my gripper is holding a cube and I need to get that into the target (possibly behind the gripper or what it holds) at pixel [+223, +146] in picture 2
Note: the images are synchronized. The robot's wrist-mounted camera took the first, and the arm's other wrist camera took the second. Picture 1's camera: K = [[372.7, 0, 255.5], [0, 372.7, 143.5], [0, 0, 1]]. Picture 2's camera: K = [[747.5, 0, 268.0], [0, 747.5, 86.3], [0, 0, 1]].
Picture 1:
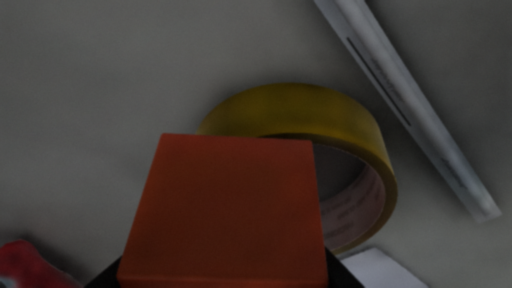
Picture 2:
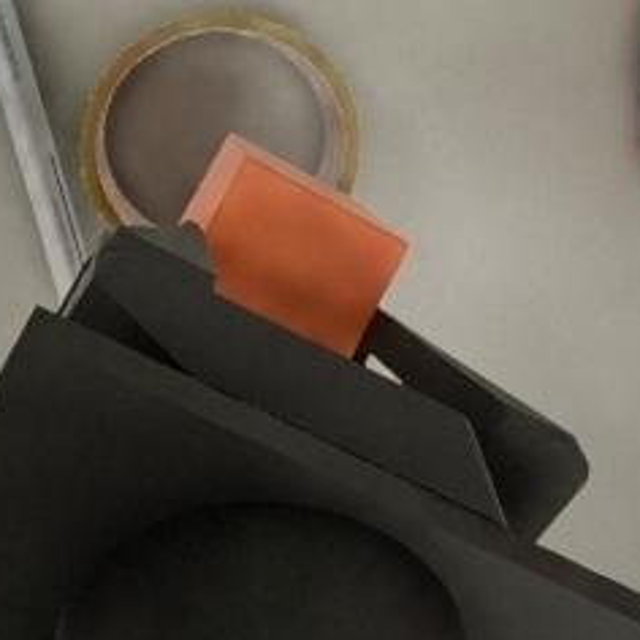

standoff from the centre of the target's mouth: 4.9 mm
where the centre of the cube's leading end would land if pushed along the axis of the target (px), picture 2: (255, 233)
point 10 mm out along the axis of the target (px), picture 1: (290, 231)
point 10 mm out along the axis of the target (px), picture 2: (225, 151)
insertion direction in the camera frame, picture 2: [-0.12, -0.06, 0.99]
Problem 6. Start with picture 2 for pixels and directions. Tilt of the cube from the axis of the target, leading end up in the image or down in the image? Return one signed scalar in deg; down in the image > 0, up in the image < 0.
0
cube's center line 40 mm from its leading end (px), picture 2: (274, 278)
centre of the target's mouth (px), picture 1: (288, 211)
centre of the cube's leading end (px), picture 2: (257, 237)
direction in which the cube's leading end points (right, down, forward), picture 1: [0.00, -0.68, 0.73]
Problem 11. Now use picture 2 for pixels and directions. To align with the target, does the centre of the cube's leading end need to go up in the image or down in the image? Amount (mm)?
up, 27.9 mm
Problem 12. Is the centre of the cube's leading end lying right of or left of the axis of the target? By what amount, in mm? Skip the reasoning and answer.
right, 10.1 mm
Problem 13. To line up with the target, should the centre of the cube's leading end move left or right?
left
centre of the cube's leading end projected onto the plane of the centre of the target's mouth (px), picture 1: (235, 176)
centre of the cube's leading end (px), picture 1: (235, 186)
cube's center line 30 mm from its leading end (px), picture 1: (230, 261)
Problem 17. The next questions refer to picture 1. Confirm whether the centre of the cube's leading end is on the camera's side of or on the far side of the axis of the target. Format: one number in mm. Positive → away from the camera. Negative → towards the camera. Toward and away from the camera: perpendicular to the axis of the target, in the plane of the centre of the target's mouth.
-21.4
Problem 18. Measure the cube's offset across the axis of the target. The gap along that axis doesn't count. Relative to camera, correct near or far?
Far
